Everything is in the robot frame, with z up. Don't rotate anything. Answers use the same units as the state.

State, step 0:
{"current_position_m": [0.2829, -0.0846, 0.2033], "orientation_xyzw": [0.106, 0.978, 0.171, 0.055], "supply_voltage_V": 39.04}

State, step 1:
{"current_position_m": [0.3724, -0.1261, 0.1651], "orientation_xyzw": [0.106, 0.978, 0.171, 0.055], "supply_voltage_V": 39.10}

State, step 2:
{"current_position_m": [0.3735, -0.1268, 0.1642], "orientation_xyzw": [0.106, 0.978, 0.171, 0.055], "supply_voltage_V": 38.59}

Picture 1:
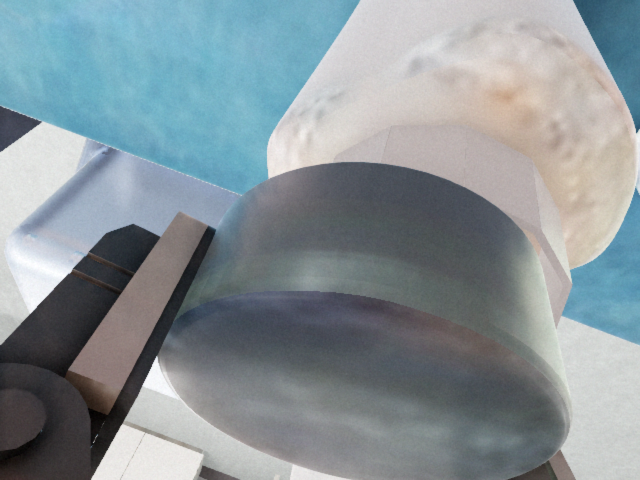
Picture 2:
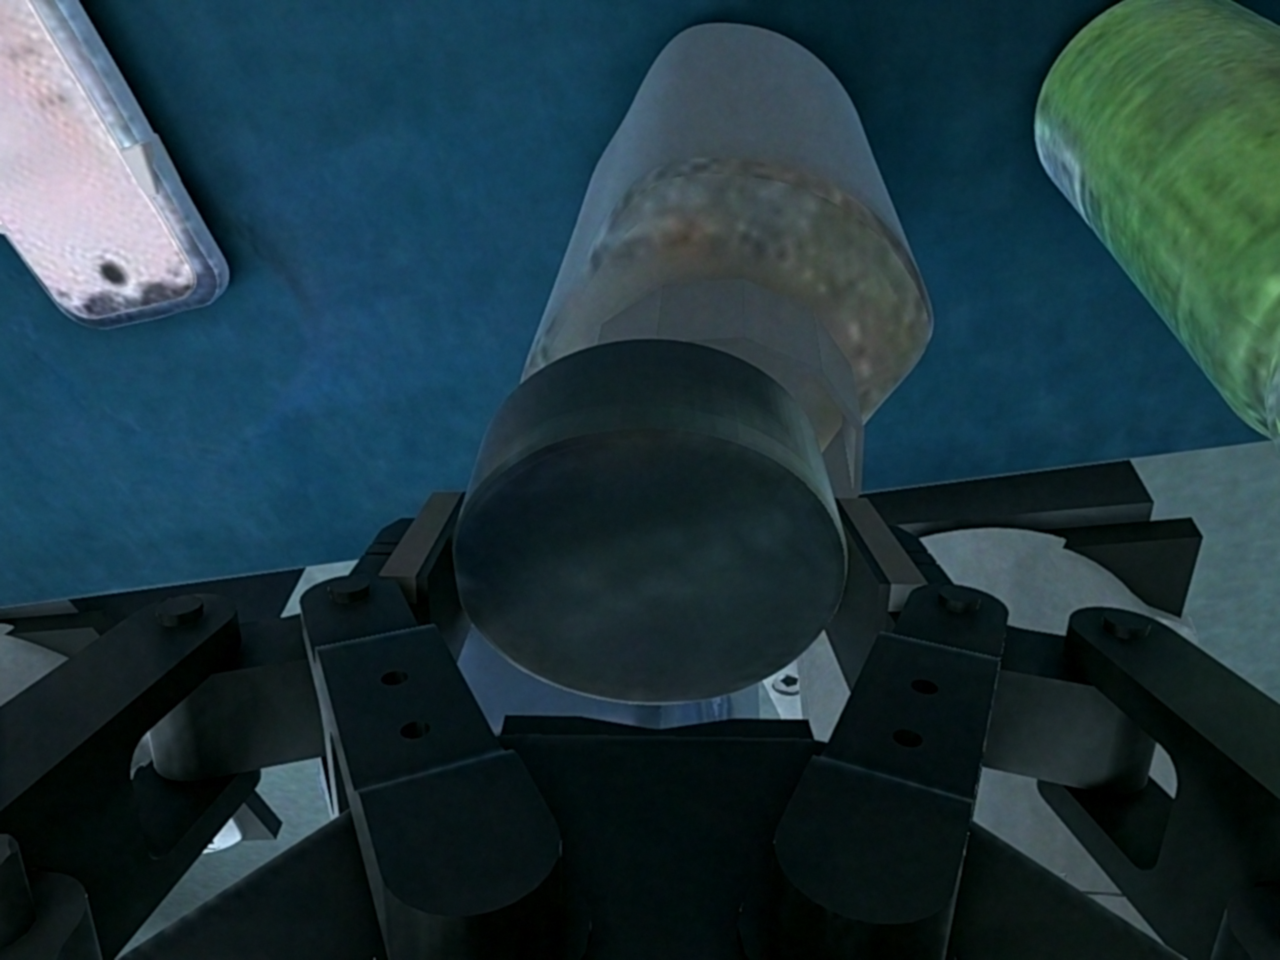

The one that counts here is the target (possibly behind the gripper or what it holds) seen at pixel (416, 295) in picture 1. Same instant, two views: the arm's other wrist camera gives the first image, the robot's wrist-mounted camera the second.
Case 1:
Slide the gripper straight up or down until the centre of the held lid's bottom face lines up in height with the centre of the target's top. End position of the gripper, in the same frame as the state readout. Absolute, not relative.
[0.3735, -0.1268, 0.1582]

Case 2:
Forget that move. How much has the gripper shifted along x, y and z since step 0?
[0.0906, -0.0422, -0.0391]

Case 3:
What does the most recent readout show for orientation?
[0.106, 0.978, 0.171, 0.055]

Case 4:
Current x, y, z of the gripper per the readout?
[0.3735, -0.1268, 0.1642]

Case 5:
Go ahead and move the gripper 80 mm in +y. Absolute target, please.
[0.3735, -0.0468, 0.1642]
